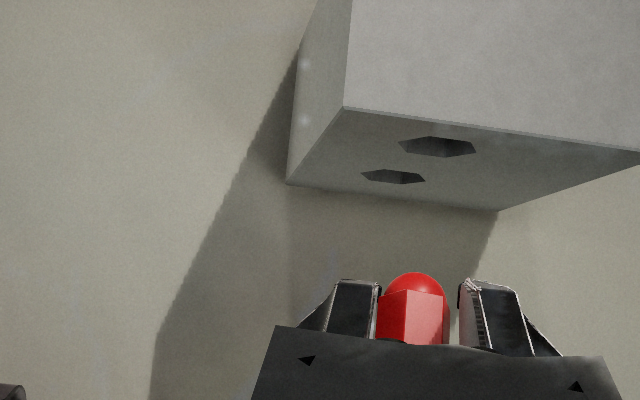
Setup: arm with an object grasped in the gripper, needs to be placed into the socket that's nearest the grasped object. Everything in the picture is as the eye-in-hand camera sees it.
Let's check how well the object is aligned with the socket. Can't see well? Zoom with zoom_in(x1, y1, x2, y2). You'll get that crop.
zoom_in(230, 40, 550, 360)
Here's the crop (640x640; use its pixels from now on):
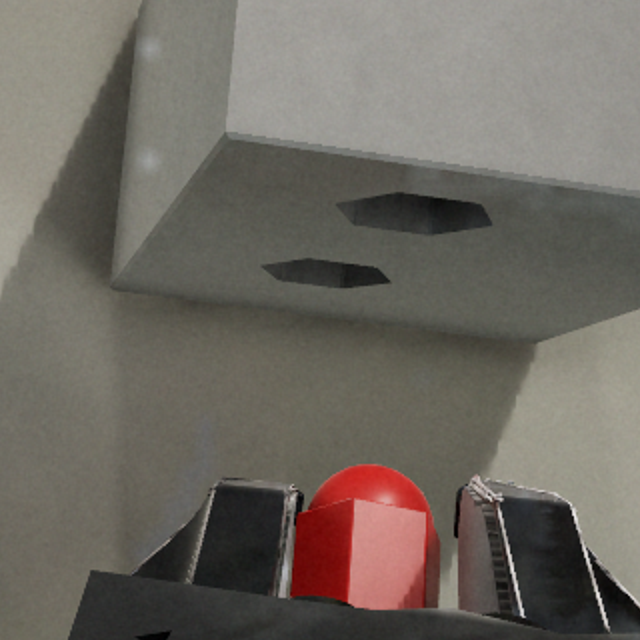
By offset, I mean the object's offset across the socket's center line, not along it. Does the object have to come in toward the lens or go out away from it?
out
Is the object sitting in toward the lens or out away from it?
in
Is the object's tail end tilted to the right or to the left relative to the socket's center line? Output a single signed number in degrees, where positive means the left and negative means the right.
-1
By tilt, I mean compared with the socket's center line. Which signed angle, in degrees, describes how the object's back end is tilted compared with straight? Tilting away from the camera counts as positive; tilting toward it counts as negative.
-20°
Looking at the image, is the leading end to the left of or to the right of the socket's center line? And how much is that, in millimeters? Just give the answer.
Left, 2.6 mm
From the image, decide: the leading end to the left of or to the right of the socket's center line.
Left
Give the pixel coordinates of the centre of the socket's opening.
x=414, y=214
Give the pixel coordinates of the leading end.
x=372, y=470
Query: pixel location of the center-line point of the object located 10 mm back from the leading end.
x=367, y=556
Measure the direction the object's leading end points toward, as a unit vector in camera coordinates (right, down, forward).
[0.12, -0.86, 0.50]
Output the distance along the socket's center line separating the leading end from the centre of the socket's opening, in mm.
30.2 mm
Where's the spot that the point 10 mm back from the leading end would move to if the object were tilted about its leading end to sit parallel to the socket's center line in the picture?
x=365, y=563
